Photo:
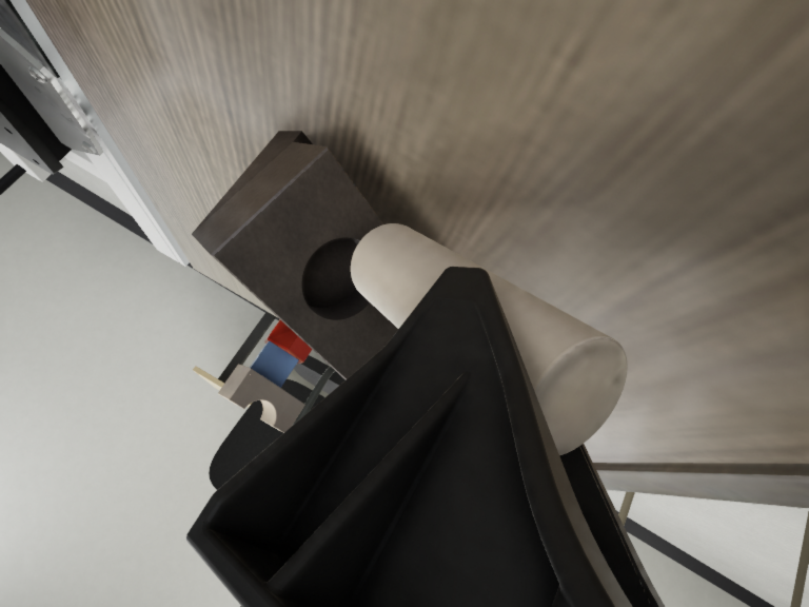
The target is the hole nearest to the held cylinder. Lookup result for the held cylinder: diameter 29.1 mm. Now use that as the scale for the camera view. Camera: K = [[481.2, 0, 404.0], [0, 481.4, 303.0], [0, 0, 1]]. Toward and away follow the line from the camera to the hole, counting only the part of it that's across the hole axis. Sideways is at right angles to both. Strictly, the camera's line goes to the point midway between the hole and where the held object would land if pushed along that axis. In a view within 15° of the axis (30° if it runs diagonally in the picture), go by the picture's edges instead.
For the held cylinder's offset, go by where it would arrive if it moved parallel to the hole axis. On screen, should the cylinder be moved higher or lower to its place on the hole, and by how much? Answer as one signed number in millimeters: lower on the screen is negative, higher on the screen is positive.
-13.5 mm
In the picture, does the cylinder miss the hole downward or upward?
It misses upward in the picture.
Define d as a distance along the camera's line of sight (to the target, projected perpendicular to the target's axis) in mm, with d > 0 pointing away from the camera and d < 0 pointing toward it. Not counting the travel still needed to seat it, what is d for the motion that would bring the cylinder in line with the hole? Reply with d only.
-1.6
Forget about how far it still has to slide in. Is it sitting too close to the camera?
No
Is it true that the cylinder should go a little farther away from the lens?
No
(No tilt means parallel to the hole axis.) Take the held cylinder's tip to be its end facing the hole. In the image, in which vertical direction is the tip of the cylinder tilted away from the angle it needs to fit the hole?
Up
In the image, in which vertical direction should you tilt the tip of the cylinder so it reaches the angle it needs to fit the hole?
Down
